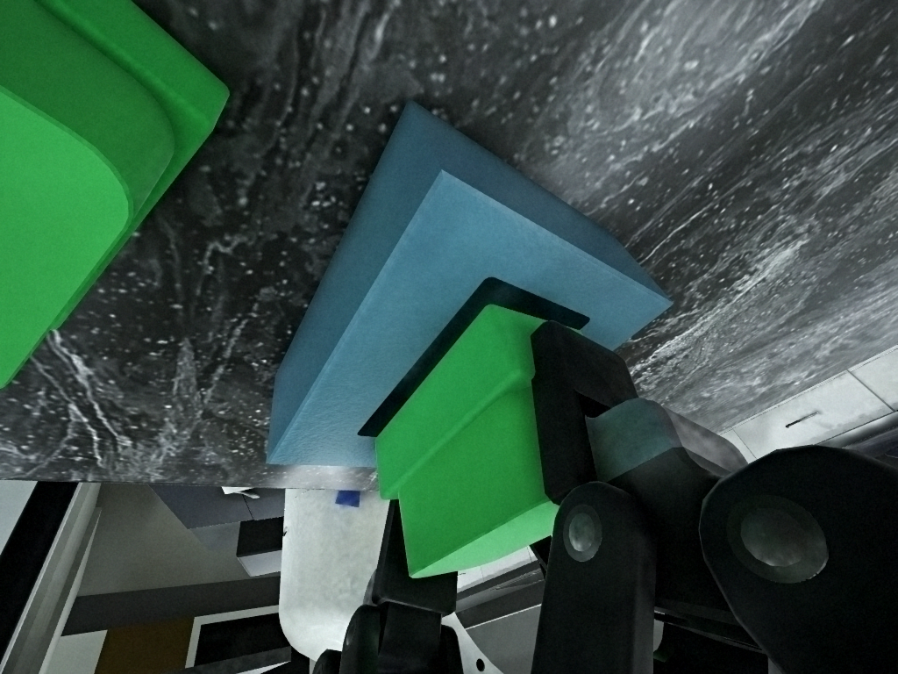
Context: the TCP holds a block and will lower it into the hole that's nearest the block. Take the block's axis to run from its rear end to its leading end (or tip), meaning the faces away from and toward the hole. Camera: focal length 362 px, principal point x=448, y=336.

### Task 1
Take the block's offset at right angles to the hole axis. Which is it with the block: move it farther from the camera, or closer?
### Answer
Move it closer to the camera, 3.8 mm.
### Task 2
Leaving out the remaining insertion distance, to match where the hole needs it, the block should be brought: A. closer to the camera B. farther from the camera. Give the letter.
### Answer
A
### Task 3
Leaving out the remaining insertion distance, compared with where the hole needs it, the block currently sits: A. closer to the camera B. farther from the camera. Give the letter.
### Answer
B
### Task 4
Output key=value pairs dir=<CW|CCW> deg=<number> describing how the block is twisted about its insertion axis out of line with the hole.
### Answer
dir=CCW deg=2.6
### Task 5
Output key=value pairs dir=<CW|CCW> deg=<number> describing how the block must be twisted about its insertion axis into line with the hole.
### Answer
dir=CW deg=2.6
